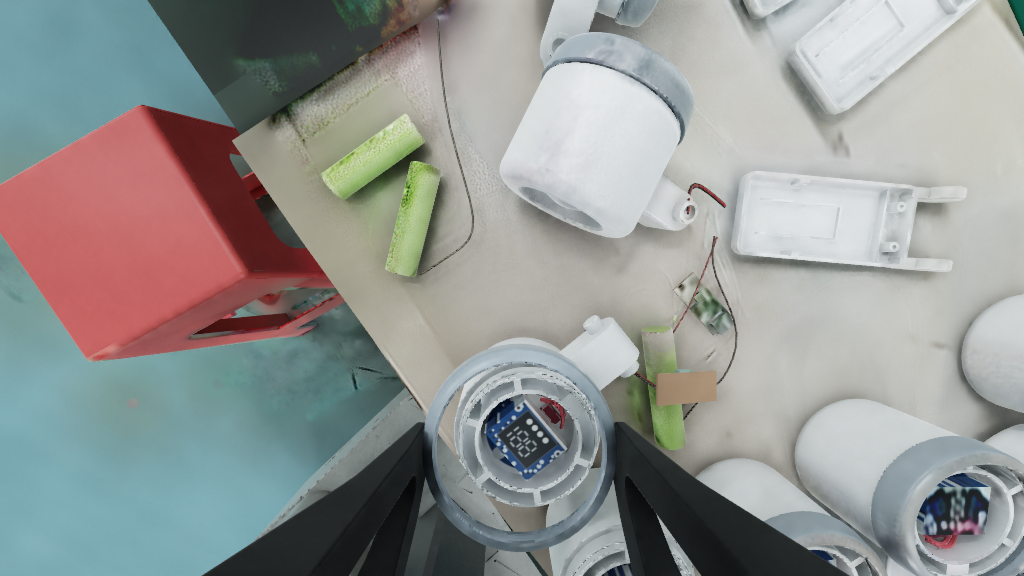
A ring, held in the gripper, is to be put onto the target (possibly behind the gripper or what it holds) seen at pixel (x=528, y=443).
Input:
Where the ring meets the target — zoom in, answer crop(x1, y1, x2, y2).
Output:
crop(360, 236, 700, 576)
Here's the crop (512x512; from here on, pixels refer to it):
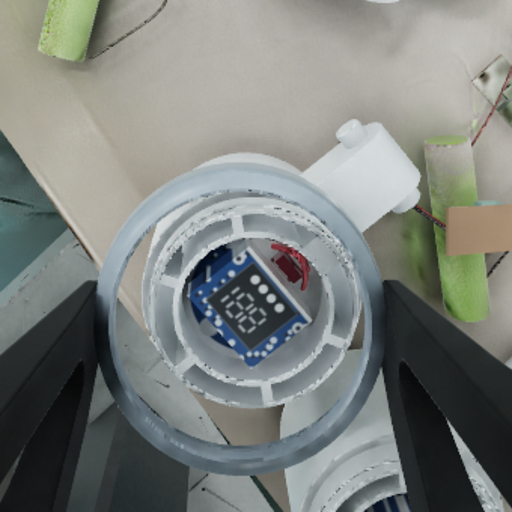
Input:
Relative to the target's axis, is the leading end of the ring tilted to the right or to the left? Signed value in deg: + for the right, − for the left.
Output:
0
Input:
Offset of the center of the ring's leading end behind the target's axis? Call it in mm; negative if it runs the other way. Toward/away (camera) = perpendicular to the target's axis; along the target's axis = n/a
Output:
-11
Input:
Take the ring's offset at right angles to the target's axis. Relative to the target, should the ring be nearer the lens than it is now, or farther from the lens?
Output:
Farther
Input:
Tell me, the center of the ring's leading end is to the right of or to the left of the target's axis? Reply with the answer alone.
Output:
left
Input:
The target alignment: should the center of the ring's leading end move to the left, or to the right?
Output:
right
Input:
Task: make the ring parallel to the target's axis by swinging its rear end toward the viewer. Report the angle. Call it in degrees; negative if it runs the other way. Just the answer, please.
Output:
-12
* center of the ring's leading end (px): x=239, y=303
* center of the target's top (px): x=253, y=311
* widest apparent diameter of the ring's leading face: 291 px
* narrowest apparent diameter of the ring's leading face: 279 px
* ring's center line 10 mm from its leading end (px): x=239, y=319
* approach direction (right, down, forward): [-0.02, -0.09, 1.00]
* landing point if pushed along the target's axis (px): x=236, y=269
